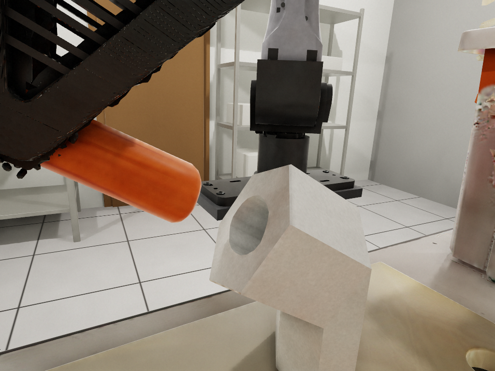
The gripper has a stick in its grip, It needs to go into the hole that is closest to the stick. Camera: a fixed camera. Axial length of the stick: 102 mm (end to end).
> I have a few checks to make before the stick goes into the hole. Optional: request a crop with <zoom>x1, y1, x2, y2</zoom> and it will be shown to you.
<zoom>10, 40, 290, 320</zoom>
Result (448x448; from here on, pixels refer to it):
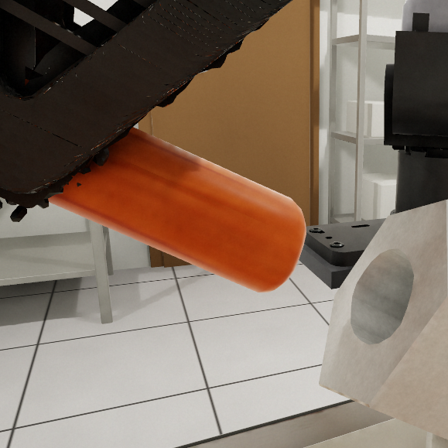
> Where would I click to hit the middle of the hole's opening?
(379, 295)
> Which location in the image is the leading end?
(289, 251)
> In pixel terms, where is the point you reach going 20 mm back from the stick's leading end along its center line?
(197, 210)
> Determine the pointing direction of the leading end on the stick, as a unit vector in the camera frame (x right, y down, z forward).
[0.80, 0.41, 0.44]
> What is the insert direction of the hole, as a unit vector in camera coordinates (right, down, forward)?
[0.80, 0.46, 0.38]
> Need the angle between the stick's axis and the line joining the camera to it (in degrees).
72°
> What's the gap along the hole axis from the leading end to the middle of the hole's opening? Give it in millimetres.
23 mm
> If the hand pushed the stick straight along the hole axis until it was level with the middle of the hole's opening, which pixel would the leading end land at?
(379, 297)
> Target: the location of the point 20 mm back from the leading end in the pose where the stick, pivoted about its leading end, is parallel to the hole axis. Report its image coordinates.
(199, 205)
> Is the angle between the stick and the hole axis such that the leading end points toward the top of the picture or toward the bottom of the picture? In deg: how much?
up, 3°
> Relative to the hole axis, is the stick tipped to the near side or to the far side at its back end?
near side
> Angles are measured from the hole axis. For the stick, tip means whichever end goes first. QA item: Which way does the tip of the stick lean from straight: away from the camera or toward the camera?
The tip leans 4° away from the camera.
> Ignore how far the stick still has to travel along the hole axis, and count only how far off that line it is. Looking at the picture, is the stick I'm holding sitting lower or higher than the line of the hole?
lower
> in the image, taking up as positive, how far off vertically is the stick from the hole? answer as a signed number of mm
-1 mm
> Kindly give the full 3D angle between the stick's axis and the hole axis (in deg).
5°
